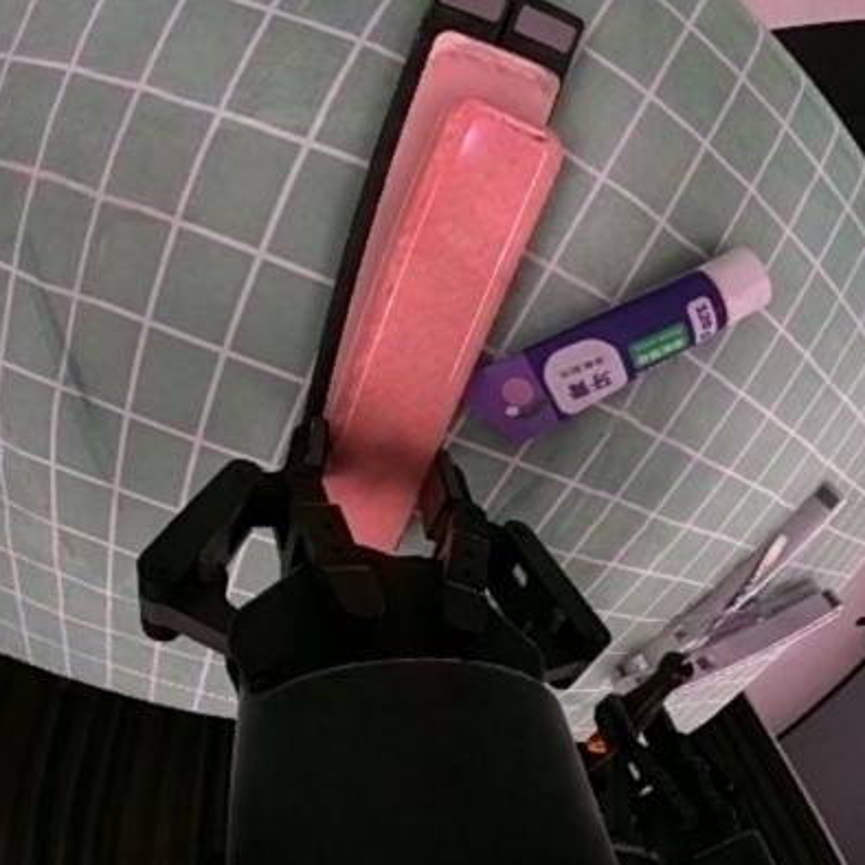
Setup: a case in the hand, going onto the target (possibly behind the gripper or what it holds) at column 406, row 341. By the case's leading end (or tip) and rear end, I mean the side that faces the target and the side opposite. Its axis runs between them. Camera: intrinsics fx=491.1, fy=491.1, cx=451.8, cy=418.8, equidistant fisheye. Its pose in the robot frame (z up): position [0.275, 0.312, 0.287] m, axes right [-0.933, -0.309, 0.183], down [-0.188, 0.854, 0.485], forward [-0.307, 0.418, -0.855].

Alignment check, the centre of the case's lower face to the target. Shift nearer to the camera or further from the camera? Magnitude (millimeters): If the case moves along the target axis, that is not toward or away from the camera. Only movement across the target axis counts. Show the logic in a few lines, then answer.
Leading end at (410, 351), target at (406, 341)
Gap along the axis ≈ 4.9 mm
Pushed straight on, it lands at (409, 347)
Its miss has a component of 6.5 px further from the camera
Scale that way ≈ 2.32 px/mm
Offset = 6.5 / 2.32 = 2.8 mm
=> Nearer, 2.8 mm

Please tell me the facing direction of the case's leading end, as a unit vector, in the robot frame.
[-0.01, 0.03, -1.00]

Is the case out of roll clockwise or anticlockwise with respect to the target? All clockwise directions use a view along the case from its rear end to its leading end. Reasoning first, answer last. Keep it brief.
Across its leading end, its midline runs from (355, 334) to (463, 367)
Matched to the target, that would run from (354, 338) to (464, 364)
So it's rolled about 4° clockwise
=> Clockwise

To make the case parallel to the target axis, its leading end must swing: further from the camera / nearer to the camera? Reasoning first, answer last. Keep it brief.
If it were straight, the case would be seen about 22° from end-on
It's seen about 20° from end-on
Its rear end leans 22 - 20 = 2° nearer to the camera, so its leading end points further from the camera
=> Nearer

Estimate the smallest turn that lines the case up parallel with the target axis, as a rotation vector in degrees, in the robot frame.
[-2, -1, 0]

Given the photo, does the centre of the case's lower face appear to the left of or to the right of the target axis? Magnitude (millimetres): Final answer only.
Right, 0.5 mm

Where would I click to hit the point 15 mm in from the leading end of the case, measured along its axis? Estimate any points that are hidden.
(414, 365)

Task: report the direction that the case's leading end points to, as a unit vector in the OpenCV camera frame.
[-0.18, -0.46, 0.87]

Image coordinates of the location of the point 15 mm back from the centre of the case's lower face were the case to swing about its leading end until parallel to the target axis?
(415, 366)
